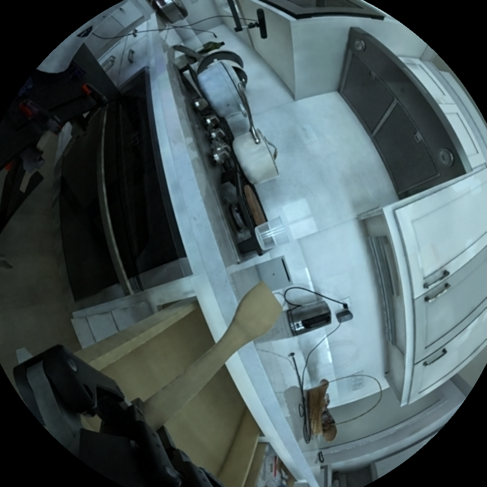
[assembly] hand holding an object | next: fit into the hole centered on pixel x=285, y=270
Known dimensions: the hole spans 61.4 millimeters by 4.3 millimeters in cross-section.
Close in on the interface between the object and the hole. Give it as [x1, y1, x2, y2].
[160, 230, 360, 430]
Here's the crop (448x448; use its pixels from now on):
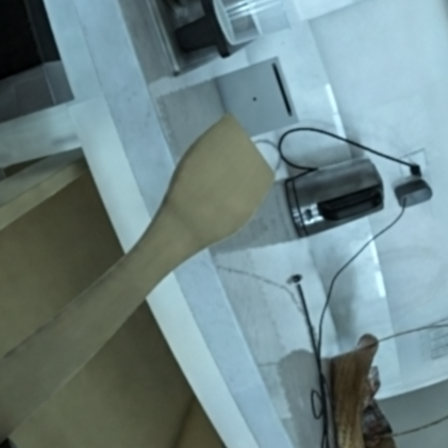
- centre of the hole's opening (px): (282, 89)
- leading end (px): (253, 144)
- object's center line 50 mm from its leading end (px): (223, 179)
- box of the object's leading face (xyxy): [229, 112, 276, 174]
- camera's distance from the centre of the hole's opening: 53.1 cm
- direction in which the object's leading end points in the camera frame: [0.49, -0.22, 0.84]
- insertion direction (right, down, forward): [0.27, 0.04, 0.96]
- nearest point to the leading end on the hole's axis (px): (266, 122)
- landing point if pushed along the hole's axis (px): (274, 102)
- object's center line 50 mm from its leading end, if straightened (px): (243, 162)
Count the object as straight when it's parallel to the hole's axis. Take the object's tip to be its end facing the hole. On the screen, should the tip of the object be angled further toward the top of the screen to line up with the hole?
No
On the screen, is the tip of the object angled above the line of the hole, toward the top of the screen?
Yes
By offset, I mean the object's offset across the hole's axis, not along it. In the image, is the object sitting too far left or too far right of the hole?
Left
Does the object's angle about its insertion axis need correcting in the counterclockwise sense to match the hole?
No.
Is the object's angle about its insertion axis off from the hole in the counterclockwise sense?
Yes.
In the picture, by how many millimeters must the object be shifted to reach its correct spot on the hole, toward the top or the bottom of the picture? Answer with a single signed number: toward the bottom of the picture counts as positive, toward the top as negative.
-16 mm
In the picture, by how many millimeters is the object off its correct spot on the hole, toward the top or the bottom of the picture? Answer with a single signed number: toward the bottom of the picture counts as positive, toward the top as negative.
+16 mm
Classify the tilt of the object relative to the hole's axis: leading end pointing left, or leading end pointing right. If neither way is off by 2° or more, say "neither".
right
